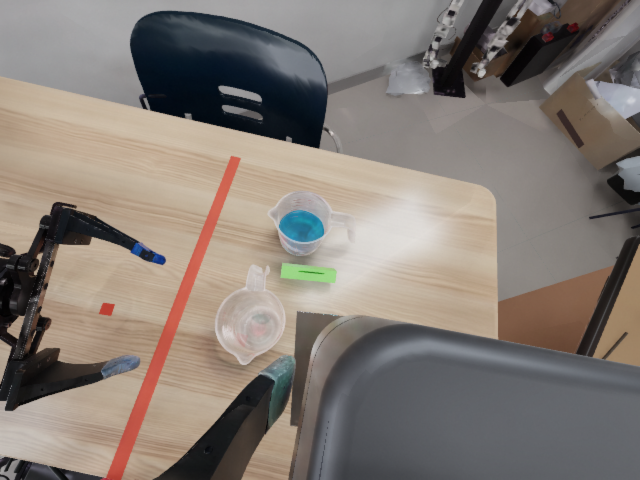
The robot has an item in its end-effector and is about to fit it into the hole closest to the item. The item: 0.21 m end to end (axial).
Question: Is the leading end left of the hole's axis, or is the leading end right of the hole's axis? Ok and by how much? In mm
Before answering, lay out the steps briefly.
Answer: Leading end at [320, 313], hole at [312, 272]
Gap along the axis ≈ 210.6 mm
Pushed straight in, it lands at [306, 273]
Its miss has a component of 5.5 px left
Scale that way ≈ 0.61 px/mm
Offset = 5.5 / 0.61 = 9.0 mm
So: 9.0 mm left

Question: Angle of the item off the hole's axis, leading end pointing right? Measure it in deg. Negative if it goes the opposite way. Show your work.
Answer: Leading end at [320, 313]
30 mm back along its center line: [324, 324]
If it were straight, that would be at [324, 325]
The difference has a component of 0.8 px left
At about 1.23 px/mm, that's 0.8 / 1.23 = 0.7 mm
Its tail end leans asin(0.7 / 30) = 1° that way, so its leading end points right
So: 1

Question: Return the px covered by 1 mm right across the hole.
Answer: 0.6

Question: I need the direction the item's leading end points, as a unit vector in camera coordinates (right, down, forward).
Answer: [-0.09, -0.05, 0.99]

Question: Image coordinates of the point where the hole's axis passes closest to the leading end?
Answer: [330, 312]
